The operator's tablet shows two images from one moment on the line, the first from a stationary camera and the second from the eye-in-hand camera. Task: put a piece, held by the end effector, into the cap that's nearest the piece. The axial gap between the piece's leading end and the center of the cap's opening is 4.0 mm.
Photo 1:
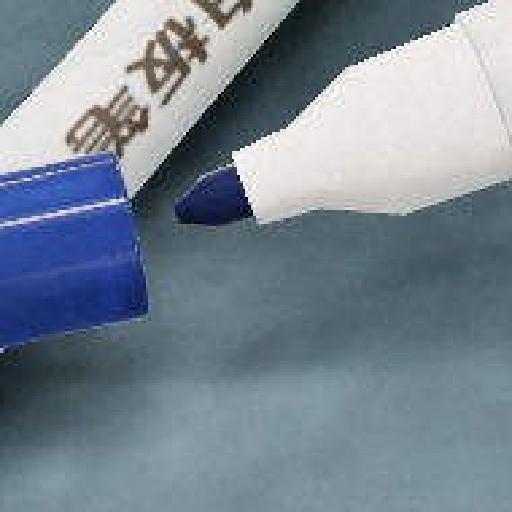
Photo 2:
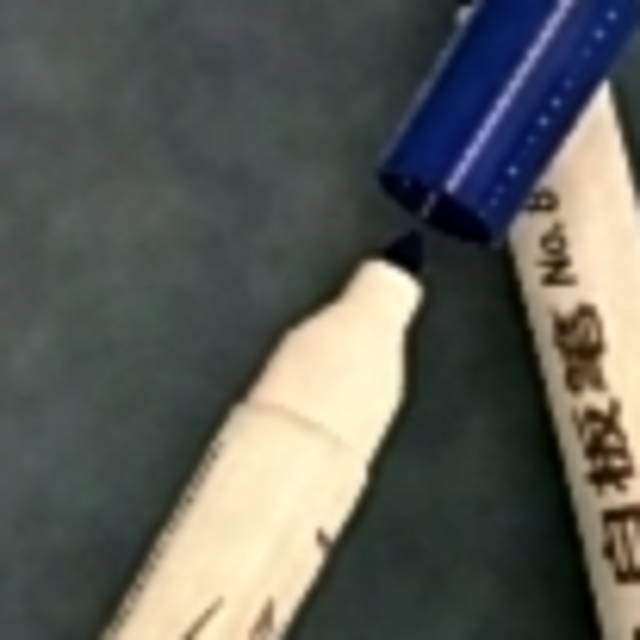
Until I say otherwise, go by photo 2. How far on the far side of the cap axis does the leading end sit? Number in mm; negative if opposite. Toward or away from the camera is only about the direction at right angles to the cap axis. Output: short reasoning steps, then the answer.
Photo 2: leading end at (416, 235), cap at (436, 208)
Photo 1: leading end at (177, 214), cap at (130, 233)
Let g be the gap along the axis, d the offset away from photo 2's camera, and s the offset to the right in photo 2
s ≈ -0.3 mm
In photo 2 it looks 3.4 mm out along the axis: 0.97 g + 0.26 d = 3.4
In photo 1 it looks -0.7 mm across the axis (down is positive): 0.55 d - 0.83 s = -0.7
Solving: g = 4.0 mm, d = -1.7 mm
Final answer: -1.7

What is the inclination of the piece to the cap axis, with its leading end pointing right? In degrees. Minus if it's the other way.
-2

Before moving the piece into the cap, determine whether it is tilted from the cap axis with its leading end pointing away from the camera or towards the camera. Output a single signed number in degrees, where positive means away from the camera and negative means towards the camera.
12
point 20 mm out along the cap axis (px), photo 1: (367, 182)
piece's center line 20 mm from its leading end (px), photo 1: (412, 127)
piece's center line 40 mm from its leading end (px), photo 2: (234, 561)
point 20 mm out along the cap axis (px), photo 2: (337, 370)
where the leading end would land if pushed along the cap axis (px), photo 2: (435, 203)
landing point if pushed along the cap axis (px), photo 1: (130, 224)

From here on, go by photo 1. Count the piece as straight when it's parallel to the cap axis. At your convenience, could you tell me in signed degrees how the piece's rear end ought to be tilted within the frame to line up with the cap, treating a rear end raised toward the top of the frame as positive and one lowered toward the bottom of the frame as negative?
-8°

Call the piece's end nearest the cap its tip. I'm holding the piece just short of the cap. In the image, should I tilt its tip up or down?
Up
